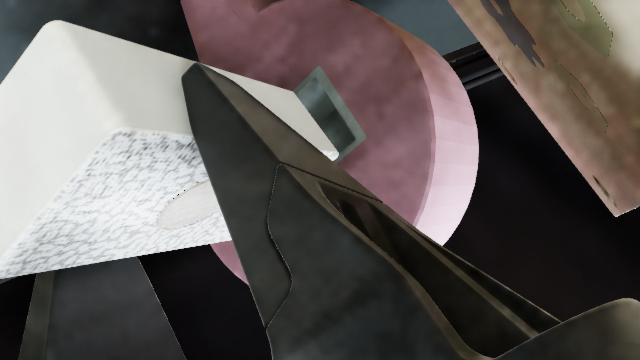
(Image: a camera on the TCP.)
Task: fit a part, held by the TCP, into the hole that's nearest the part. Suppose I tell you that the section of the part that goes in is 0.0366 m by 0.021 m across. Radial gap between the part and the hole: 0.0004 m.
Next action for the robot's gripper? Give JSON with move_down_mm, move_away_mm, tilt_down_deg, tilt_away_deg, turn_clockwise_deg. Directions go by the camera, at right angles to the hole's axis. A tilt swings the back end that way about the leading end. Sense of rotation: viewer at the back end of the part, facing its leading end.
{"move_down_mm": -5.1, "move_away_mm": 1.0, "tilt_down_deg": 1, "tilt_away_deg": 7, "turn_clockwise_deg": 3}
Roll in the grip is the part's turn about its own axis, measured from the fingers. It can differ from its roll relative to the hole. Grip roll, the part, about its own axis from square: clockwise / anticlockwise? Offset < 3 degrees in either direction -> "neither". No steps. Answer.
neither
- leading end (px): (270, 166)
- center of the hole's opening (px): (289, 149)
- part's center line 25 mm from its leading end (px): (210, 164)
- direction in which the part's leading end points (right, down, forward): [0.45, 0.00, 0.90]
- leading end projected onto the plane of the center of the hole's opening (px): (290, 167)
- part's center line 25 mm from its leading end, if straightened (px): (199, 164)
